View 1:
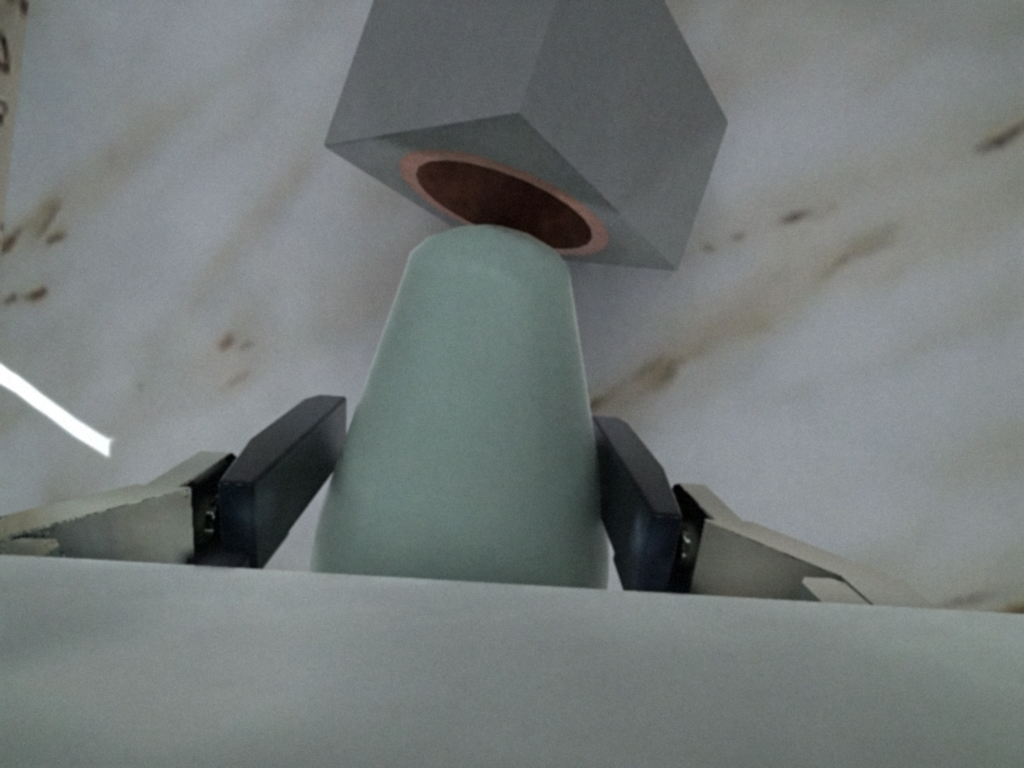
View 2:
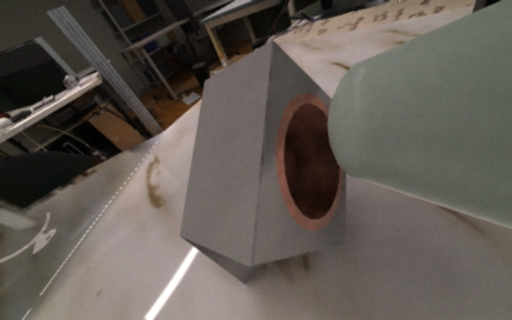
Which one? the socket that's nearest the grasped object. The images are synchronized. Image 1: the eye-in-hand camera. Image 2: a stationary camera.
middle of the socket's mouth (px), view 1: (504, 210)
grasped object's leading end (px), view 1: (495, 225)
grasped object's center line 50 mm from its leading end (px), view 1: (473, 444)
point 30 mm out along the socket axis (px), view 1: (463, 328)
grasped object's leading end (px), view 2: (327, 124)
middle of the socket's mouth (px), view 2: (317, 160)
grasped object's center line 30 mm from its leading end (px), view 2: (445, 118)
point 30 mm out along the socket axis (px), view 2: (416, 155)
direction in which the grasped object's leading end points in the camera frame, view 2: [-0.90, -0.03, 0.43]
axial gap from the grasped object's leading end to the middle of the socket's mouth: 8.2 mm
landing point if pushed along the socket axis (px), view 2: (305, 128)
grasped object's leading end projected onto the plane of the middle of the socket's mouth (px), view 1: (507, 189)
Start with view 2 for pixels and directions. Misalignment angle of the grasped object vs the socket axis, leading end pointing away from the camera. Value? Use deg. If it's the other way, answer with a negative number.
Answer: -17.8
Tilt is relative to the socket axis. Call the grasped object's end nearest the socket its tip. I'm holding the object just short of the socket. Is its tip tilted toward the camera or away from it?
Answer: Toward the camera.
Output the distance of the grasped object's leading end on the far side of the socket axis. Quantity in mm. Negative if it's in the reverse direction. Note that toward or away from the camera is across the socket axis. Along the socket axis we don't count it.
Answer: -6.2
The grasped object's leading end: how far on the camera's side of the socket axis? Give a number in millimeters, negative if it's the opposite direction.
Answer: 6.2
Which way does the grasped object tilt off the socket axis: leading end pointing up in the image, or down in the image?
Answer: up
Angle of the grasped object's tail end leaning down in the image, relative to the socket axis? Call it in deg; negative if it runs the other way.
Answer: 6.7
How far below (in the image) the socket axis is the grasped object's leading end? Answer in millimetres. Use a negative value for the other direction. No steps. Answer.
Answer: -12.6
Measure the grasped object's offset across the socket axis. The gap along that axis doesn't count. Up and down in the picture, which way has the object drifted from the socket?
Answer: Up
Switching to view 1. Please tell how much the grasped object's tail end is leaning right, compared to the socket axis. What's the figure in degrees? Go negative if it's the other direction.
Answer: 13.6
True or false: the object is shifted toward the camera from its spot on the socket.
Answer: True
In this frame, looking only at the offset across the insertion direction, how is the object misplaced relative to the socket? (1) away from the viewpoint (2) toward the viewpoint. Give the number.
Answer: 2
